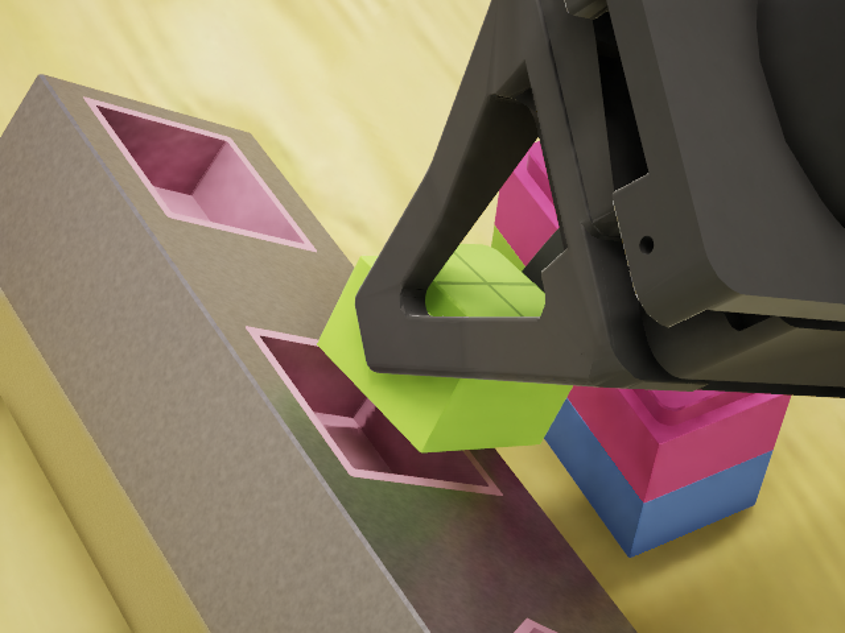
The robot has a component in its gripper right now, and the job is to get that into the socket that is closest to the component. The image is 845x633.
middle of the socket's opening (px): x=375, y=411
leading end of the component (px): x=429, y=394
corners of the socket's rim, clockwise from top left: x=258, y=335, x=394, y=360, x=490, y=486, x=353, y=468
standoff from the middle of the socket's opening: 6 mm
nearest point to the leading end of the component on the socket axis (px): x=393, y=386
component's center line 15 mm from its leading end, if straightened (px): x=475, y=331
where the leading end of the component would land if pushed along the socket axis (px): x=411, y=419

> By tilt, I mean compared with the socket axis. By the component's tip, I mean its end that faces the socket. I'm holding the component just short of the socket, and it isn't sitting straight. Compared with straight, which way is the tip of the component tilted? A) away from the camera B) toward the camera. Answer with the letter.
A

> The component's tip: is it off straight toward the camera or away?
Away, by 3°.

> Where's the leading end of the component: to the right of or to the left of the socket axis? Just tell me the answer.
right

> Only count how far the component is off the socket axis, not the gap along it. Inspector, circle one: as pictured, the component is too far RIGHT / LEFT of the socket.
Right

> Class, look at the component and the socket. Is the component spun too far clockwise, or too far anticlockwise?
anticlockwise

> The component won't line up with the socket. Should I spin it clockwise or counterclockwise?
Spin it 5° clockwise.

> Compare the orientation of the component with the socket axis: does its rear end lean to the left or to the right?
left

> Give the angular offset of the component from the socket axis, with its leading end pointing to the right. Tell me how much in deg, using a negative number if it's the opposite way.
+7

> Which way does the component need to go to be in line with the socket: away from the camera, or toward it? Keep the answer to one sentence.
It needs to go toward the camera.

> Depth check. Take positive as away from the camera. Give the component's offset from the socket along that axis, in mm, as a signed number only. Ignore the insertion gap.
+7

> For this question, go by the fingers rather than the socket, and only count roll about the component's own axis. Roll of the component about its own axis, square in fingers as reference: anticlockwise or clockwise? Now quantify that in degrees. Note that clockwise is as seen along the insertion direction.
5° anticlockwise
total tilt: 8°
